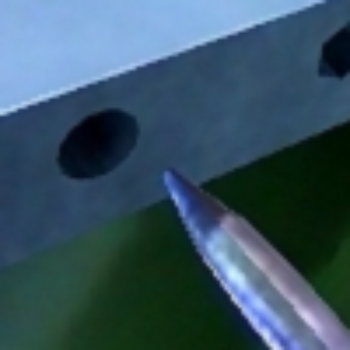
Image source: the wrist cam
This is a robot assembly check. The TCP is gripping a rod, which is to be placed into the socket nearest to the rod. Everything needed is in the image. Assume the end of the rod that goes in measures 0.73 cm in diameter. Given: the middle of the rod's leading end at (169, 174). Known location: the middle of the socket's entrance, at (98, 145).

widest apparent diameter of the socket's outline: 91 px
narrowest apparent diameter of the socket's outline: 58 px
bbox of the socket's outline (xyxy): [56, 109, 139, 179]
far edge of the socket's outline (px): (117, 166)
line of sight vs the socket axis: 53°
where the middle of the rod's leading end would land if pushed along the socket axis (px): (121, 118)
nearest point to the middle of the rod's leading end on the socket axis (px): (145, 201)
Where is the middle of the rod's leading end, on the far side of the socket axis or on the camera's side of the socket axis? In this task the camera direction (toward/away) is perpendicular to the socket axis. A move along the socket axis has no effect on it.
camera's side
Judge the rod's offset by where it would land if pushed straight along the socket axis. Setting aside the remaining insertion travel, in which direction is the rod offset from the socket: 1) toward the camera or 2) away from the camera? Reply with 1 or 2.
1
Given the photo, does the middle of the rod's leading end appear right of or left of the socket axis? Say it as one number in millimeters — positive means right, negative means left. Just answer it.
4.7
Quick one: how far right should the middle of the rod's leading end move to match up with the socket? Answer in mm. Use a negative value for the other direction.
-4.7
